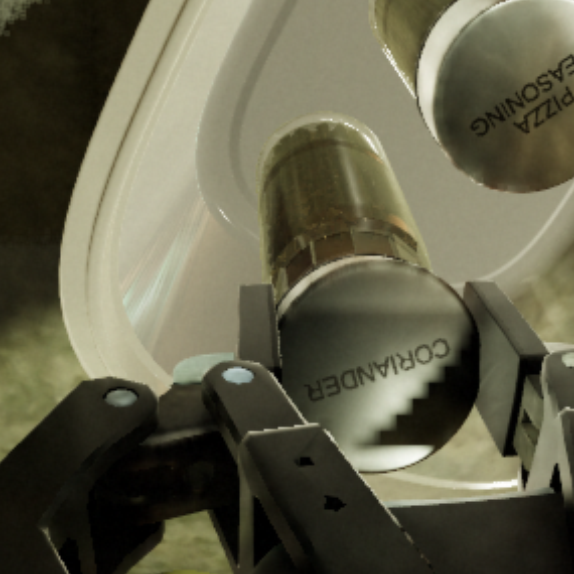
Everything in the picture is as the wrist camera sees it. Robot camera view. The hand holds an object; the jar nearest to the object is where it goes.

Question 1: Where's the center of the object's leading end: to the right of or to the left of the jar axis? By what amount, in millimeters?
0 mm

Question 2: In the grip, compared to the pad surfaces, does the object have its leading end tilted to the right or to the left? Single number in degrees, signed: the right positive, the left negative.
0

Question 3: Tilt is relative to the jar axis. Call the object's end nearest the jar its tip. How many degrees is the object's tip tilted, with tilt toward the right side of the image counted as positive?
-7°

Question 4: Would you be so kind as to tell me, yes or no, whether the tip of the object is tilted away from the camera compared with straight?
Yes

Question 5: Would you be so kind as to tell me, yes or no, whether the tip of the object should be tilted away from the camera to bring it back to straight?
No

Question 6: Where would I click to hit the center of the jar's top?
(357, 321)

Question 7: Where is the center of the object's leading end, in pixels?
(365, 357)

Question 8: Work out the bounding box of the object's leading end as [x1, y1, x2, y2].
[260, 252, 465, 458]

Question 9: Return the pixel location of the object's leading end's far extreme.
(393, 452)

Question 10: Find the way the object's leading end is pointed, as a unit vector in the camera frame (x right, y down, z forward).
[-0.02, 0.06, 1.00]

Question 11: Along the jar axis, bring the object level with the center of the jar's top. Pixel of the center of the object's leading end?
(357, 321)

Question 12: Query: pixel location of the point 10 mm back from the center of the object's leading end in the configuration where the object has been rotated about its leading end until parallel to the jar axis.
(372, 387)
